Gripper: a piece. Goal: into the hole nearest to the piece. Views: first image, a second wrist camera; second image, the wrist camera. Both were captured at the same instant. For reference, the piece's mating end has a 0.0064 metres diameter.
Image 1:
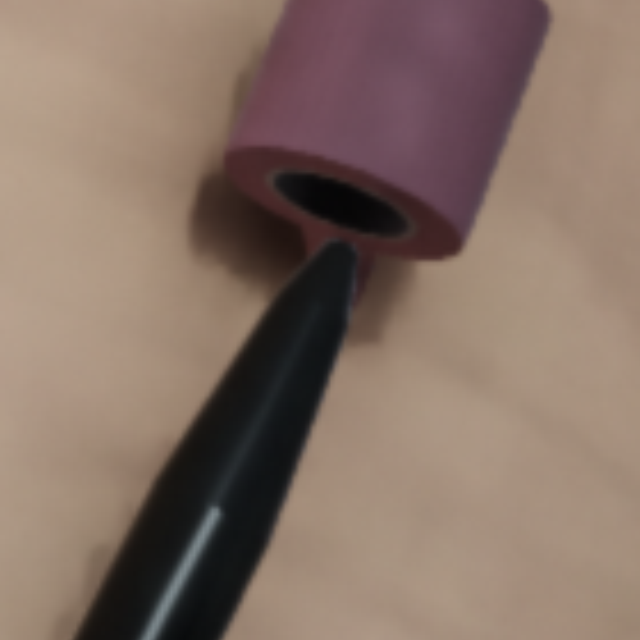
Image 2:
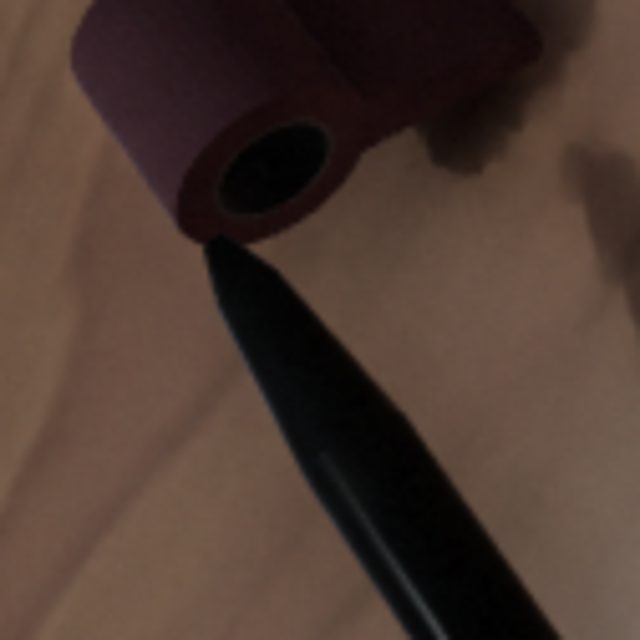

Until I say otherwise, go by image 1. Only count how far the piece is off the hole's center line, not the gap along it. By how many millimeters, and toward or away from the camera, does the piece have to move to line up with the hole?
7.9 mm away from the camera.

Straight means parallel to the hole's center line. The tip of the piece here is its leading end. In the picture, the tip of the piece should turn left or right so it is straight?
left

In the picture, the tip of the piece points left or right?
right

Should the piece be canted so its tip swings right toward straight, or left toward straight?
Left

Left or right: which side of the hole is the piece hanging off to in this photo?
right

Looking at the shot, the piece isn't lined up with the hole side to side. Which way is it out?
Right

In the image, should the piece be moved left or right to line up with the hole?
Left
